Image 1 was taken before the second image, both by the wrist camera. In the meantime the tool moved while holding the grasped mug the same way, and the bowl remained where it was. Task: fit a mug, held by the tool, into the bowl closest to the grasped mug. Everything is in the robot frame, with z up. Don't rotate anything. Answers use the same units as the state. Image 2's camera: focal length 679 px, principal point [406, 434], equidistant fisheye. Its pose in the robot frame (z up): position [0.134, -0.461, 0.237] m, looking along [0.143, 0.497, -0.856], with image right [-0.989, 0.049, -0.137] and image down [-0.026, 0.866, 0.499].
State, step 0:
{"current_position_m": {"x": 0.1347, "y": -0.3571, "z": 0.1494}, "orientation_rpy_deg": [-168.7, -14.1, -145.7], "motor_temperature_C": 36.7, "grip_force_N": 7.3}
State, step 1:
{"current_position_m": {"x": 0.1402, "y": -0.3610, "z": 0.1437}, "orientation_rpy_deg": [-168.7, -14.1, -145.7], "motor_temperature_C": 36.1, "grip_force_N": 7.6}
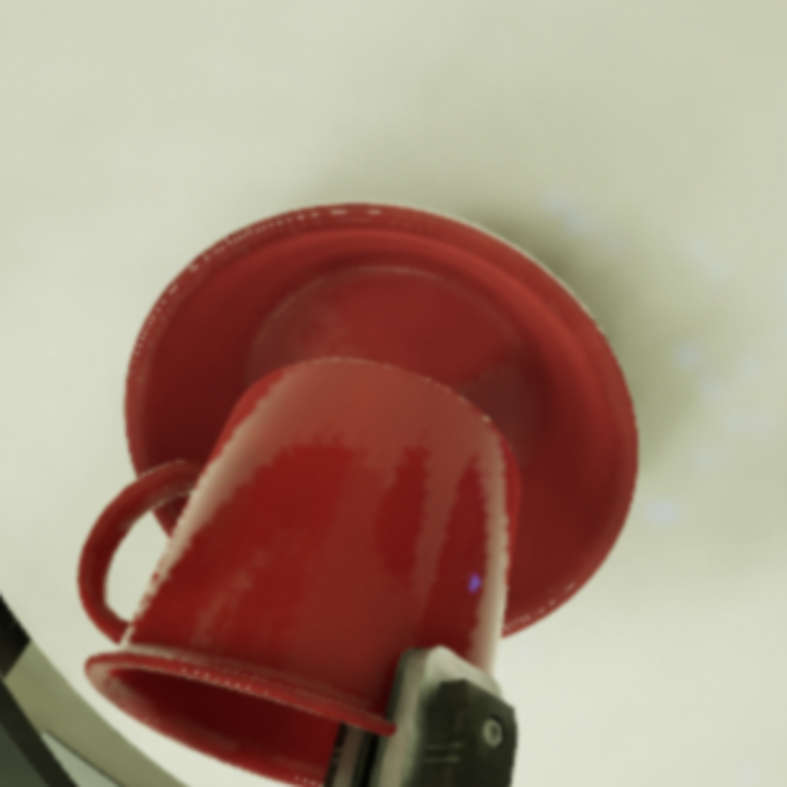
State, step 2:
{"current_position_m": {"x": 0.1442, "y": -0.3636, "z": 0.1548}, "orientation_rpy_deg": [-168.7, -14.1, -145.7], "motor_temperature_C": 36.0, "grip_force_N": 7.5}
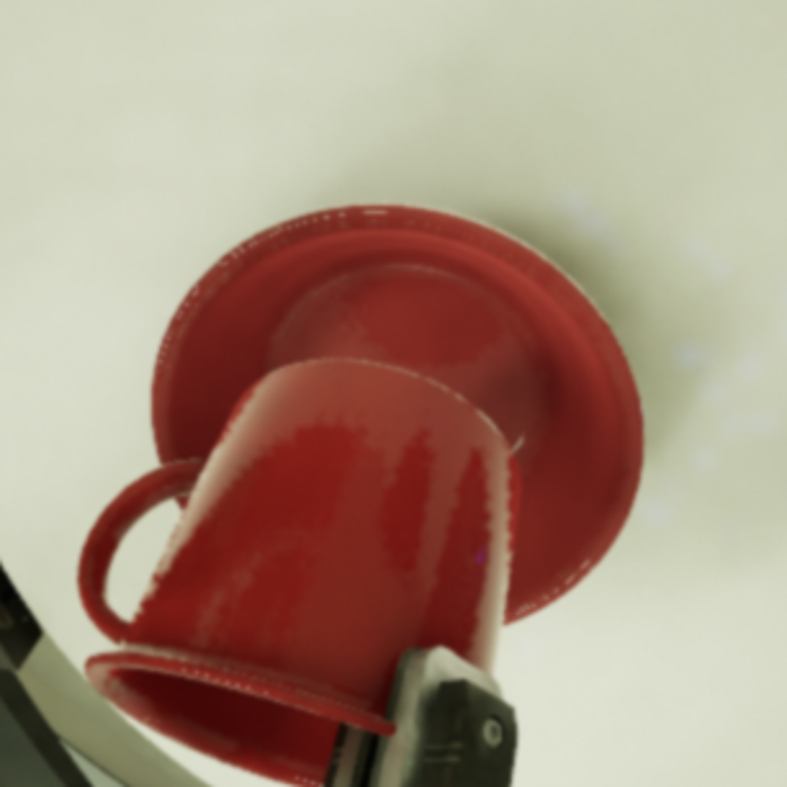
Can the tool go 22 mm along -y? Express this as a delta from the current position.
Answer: {"x": 0.0000, "y": -0.0220, "z": 0.0000}
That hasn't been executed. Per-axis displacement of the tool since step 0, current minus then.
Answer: {"x": 0.0095, "y": -0.0065, "z": 0.0054}
